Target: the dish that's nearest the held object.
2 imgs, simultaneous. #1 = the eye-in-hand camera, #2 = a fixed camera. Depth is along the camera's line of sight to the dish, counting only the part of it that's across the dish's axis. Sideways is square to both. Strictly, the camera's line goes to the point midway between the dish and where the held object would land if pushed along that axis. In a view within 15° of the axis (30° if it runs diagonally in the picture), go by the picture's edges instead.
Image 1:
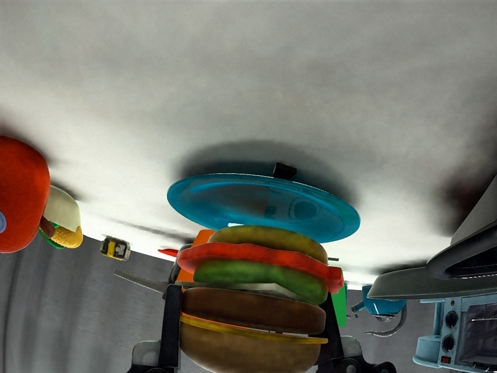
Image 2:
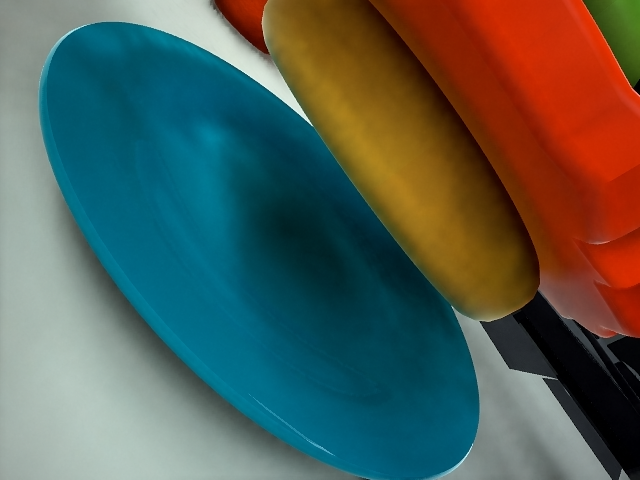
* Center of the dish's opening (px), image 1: (261, 221)
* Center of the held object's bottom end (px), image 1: (267, 248)
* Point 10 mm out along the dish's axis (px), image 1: (258, 240)
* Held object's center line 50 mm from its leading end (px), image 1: (251, 345)
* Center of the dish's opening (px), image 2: (327, 208)
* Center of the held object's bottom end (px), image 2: (369, 177)
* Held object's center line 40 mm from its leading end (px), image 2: (593, 16)
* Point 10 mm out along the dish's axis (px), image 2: (361, 177)
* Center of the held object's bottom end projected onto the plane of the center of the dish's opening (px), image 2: (323, 219)
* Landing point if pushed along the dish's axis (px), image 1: (271, 225)
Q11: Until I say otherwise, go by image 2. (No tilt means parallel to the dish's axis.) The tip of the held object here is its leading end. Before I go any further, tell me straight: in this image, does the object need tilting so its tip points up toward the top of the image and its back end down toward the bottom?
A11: No
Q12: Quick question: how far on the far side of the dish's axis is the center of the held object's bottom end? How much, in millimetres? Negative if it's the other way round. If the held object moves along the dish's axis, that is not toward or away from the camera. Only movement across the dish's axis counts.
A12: -6.3
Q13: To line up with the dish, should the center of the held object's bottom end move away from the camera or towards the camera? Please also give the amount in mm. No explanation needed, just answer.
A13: Away, 6.3 mm
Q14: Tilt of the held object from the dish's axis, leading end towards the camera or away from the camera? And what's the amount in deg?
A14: Towards, 6 degrees
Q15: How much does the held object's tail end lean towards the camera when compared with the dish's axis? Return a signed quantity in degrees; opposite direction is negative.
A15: -6
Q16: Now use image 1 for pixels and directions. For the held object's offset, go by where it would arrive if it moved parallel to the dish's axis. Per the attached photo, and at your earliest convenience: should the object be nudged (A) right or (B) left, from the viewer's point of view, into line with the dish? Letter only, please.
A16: B
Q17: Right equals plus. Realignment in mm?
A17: -5.3 mm
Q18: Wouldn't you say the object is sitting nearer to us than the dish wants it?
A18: No
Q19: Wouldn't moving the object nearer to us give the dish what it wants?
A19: Yes
